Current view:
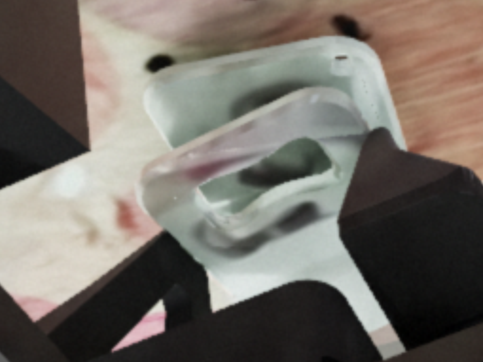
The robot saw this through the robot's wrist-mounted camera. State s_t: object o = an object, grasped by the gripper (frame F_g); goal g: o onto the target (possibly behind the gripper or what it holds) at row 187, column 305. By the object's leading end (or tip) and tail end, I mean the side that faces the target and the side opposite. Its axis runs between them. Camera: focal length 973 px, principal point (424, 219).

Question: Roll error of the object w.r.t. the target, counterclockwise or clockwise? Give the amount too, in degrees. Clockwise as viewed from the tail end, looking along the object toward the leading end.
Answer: Counterclockwise, 9°

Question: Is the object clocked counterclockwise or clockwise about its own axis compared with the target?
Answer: Counterclockwise

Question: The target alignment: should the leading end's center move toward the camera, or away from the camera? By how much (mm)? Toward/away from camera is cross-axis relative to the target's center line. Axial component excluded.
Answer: Toward, 6 mm

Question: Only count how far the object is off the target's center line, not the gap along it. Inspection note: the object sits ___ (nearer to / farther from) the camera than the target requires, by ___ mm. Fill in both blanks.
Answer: Farther from, 6 mm

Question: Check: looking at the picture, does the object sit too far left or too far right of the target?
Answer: Too far right

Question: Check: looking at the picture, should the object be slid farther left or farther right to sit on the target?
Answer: Farther left

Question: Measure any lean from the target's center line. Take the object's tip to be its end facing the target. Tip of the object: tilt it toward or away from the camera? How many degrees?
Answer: Toward, 8°

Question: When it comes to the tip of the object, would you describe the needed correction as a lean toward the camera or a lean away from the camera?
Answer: Toward

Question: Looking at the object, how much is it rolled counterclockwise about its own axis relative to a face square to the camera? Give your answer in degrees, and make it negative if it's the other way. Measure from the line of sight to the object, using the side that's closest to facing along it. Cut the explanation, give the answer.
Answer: 17

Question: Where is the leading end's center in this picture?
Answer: (314, 231)

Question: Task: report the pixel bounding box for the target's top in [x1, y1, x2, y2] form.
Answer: [124, 44, 440, 288]

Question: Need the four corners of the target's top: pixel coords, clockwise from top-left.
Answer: (124, 92), (370, 44), (440, 257), (259, 288)

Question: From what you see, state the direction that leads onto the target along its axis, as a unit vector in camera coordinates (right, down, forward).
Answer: [-0.09, -0.84, 0.54]

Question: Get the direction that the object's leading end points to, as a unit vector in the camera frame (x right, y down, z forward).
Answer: [-0.26, -0.74, 0.62]

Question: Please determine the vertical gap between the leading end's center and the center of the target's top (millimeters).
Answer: 8 mm

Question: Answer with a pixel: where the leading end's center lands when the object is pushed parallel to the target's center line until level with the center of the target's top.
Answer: (313, 201)

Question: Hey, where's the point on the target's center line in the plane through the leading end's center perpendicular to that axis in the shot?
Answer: (306, 217)
